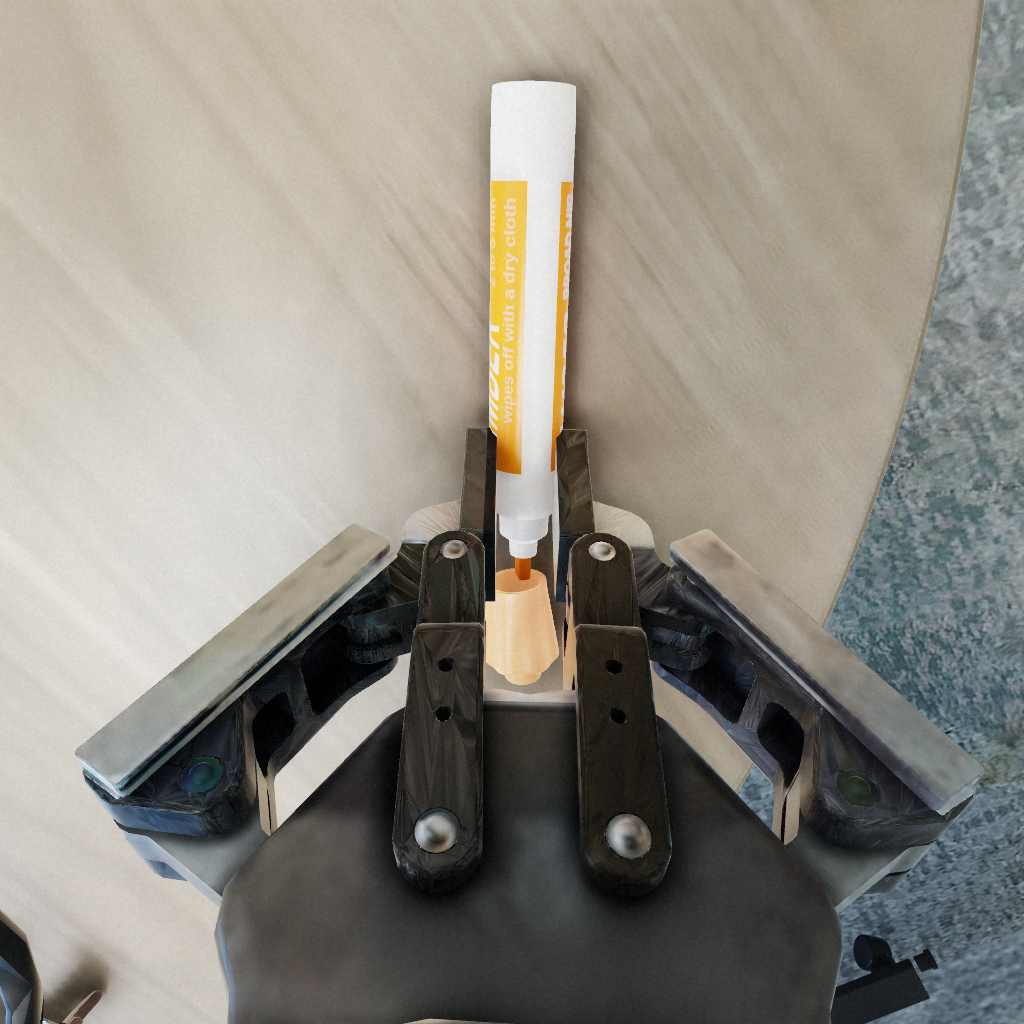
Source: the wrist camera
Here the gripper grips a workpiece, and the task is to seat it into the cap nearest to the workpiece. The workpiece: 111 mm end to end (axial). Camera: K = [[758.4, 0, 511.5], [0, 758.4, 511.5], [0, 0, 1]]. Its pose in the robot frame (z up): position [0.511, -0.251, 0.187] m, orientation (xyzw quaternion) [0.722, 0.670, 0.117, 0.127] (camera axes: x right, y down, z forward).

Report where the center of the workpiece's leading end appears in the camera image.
(522,577)
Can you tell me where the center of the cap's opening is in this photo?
(515,580)
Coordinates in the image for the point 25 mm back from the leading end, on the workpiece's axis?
(524,486)
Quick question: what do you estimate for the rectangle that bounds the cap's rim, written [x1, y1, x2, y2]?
[491, 570, 540, 591]
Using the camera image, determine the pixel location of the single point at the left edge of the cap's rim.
(490,582)
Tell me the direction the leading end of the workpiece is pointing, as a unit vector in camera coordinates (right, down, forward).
[-0.01, 0.92, 0.39]
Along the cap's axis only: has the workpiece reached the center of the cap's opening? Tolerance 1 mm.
Yes
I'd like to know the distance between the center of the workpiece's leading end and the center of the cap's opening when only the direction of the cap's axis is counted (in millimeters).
0.6 mm
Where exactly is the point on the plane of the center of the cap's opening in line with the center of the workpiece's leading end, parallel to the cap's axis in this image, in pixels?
(522,579)
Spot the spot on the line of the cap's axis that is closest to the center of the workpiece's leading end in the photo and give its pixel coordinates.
(515,578)
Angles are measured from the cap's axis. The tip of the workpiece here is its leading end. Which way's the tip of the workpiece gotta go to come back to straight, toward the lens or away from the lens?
Toward
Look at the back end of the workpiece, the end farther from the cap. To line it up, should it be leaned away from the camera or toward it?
Away
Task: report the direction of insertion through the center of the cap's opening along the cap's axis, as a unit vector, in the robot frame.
[1.00, 0.00, 0.00]
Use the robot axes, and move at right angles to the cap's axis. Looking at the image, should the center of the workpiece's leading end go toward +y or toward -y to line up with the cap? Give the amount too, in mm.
-y, 1.8 mm
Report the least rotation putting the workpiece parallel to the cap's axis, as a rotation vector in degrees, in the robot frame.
[0, -3, 5]
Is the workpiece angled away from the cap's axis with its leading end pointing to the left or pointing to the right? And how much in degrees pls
Left, 5.1 deg
